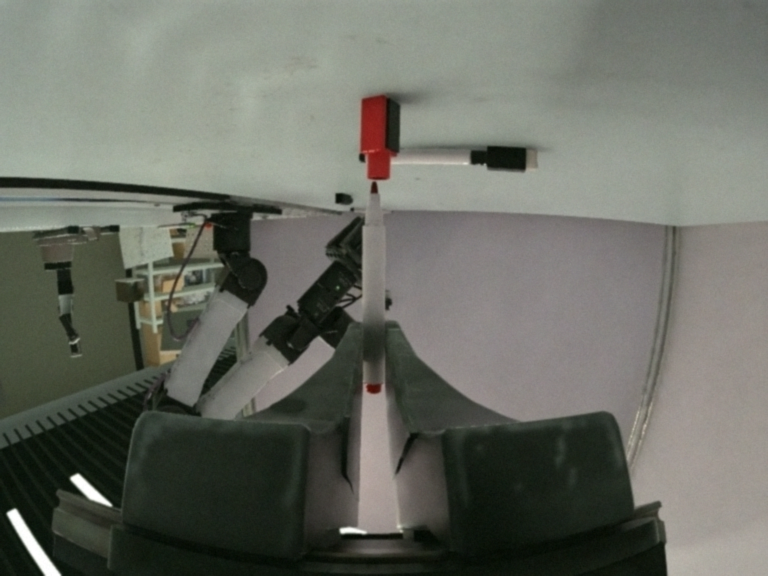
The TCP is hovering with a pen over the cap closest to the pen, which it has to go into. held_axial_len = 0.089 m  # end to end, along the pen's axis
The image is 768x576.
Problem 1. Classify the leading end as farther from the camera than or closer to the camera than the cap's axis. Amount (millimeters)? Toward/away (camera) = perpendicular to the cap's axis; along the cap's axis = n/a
Hard to tell from this view: somewhere between 3.0 mm closer and 7.0 mm farther. I'd look again from closer, or from another side.
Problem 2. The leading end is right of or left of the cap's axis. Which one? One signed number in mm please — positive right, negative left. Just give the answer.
-1.7
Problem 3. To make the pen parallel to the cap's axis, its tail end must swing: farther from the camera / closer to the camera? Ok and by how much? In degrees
0 degrees
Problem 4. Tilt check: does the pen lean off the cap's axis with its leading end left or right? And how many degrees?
1 degree left
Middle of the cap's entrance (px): (378, 178)
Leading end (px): (374, 181)
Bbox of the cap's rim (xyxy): [369, 176, 387, 179]
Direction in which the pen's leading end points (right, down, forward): [0.00, -0.99, -0.13]
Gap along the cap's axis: 0.8 mm
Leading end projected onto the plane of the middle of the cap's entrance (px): (374, 179)
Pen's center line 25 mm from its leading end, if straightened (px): (373, 242)
